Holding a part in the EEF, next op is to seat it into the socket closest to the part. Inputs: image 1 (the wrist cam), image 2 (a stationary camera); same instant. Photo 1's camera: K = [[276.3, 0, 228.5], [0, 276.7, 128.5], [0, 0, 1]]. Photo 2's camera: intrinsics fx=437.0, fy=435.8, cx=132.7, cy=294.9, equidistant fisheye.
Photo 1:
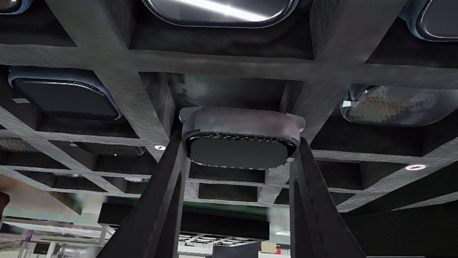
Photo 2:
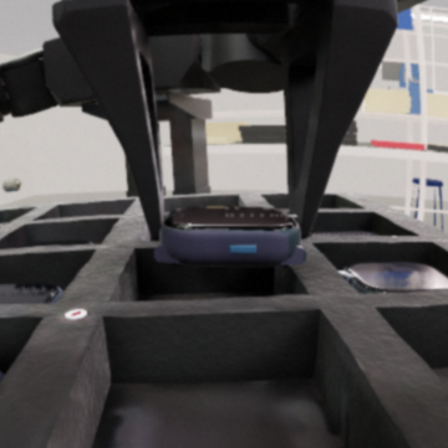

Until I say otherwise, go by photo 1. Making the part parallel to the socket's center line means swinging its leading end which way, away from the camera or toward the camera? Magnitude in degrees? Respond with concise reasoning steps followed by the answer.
Leading end at (239, 124)
10 mm back along its center line: (239, 146)
If it were straight, that would be at (238, 145)
The difference has a component of 0.1 px away from the camera
At about 0.96 px/mm, that's 0.1 / 0.96 = 0.1 mm
Its tail end leans asin(0.1 / 10) = 1° that way, so its leading end points toward the camera
So: 1° away

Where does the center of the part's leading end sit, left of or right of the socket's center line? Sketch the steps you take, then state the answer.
Leading end at (239, 124), socket at (222, 117)
Gap along the axis ≈ 3.6 mm
Pushed straight in, it lands at (240, 117)
Its miss has a component of 18.2 px right
Scale that way ≈ 2.3 px/mm
Offset = 18.2 / 2.3 = 7.9 mm
So: Right
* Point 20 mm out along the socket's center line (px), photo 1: (217, 160)
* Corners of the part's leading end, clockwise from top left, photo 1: (192, 101), (295, 109), (276, 142), (195, 136)
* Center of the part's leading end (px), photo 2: (229, 255)
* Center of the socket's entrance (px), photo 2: (206, 267)
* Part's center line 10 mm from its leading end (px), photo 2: (229, 227)
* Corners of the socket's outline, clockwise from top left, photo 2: (133, 247), (275, 243), (311, 297), (106, 302)
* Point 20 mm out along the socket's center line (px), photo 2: (205, 209)
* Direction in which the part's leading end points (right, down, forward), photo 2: [0.06, 0.93, 0.37]
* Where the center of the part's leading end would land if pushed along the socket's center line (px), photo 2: (229, 265)

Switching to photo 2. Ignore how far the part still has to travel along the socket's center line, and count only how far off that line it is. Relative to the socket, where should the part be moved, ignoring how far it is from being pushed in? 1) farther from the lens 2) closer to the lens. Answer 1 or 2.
2

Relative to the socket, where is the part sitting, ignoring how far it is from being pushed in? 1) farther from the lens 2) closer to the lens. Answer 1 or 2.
1
